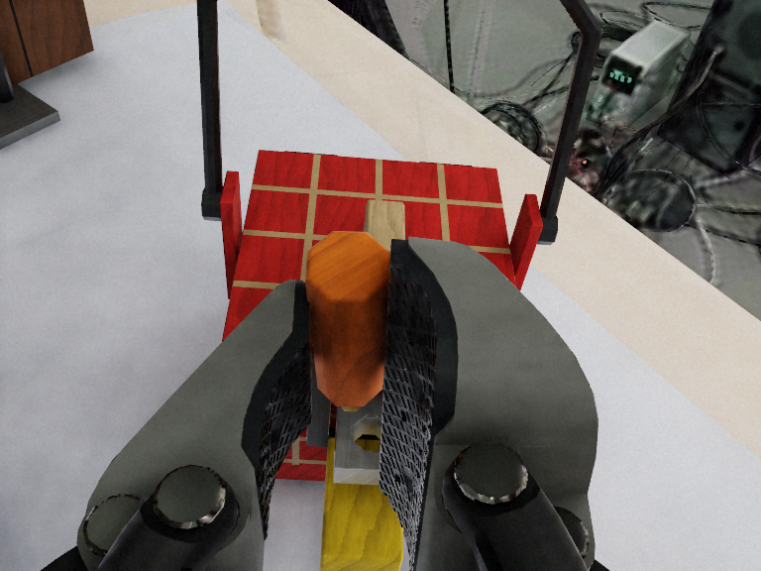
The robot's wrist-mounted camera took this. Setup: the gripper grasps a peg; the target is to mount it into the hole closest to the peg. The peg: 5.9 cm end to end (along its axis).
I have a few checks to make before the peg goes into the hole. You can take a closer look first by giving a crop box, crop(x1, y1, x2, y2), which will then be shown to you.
crop(210, 300, 450, 540)
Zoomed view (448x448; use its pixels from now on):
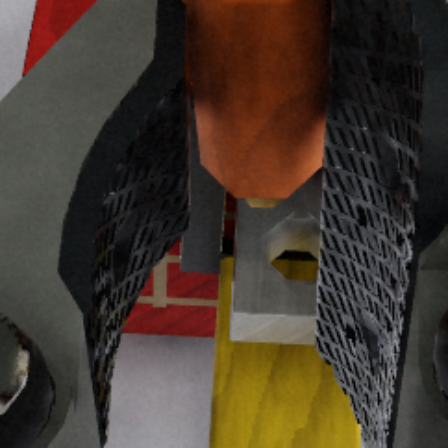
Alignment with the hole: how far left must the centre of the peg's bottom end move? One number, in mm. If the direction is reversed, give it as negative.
-5.3
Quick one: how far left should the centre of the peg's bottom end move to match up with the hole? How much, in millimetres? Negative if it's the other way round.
-5.3
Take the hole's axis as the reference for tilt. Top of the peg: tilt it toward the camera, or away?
Away
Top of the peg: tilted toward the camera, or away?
Toward
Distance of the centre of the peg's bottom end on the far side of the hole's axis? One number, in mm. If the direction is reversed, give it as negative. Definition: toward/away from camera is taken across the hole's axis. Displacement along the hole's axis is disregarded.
1.2
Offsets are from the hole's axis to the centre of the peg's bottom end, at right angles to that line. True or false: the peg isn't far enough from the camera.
False
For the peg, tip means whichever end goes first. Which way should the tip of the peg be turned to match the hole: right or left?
Left
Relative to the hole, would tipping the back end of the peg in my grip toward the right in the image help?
Yes
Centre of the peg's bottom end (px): (263, 195)
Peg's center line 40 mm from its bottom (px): (260, 38)
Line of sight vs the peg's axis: 21 degrees
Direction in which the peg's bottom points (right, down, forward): [-0.03, 0.51, 0.86]
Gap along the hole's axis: 9.0 mm
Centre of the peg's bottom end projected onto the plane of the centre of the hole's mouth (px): (258, 236)
